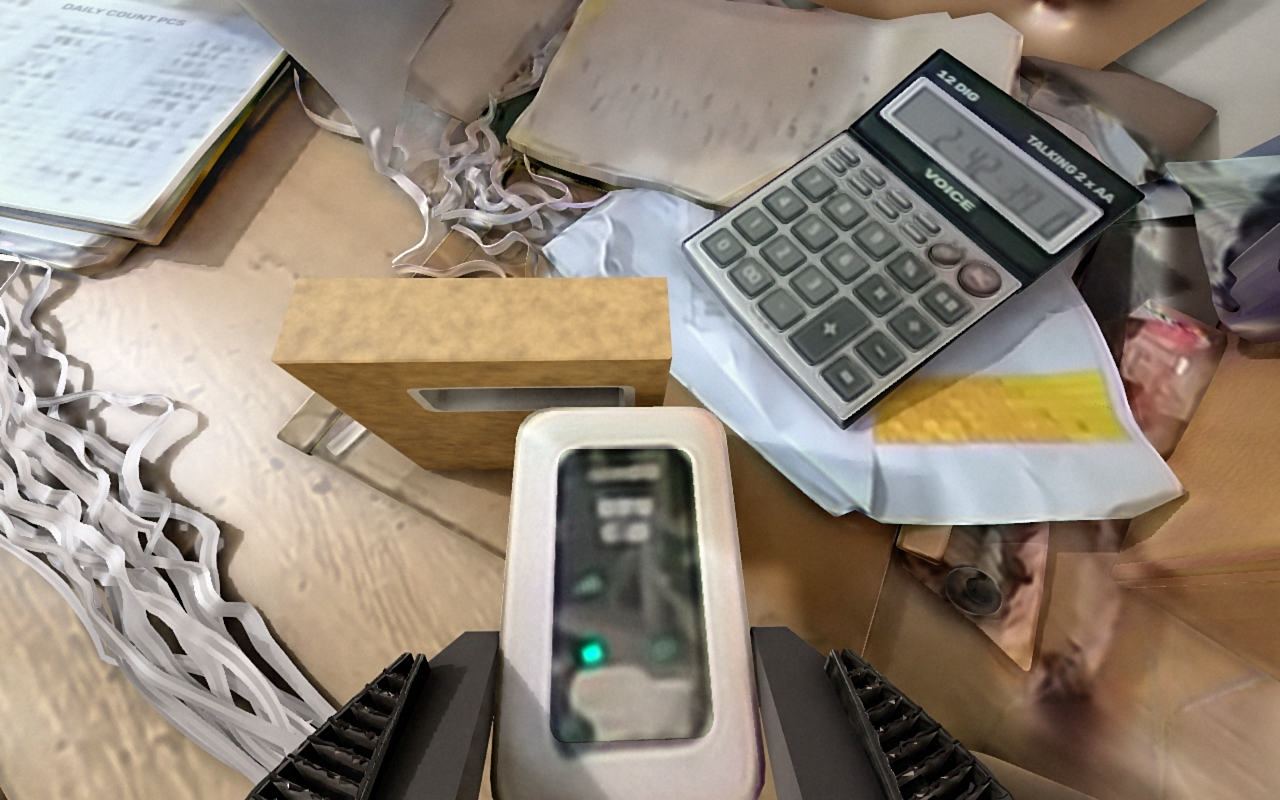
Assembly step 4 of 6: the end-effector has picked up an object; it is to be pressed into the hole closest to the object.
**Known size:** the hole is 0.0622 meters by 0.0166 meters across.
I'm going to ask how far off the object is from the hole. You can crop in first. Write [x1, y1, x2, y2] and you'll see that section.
[330, 120, 1010, 800]
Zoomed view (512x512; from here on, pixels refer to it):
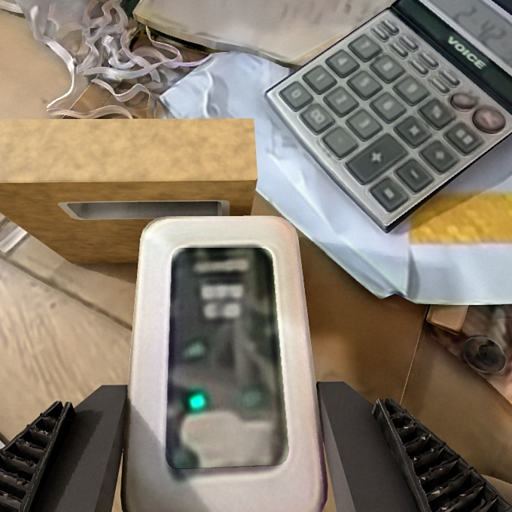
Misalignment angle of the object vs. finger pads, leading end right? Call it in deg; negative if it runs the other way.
-1.0
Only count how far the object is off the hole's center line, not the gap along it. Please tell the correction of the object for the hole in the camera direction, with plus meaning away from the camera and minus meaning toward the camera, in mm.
+6.4 mm
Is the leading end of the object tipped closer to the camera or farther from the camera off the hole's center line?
closer
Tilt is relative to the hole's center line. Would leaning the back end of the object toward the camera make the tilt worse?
No
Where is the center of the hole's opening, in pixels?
[148, 210]
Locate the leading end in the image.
[219, 219]
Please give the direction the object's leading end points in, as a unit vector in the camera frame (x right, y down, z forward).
[-0.03, -0.92, 0.38]
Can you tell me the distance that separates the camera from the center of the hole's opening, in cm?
15.2 cm
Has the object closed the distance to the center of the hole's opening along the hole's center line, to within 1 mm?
no
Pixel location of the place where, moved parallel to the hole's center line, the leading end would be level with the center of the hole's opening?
[219, 206]
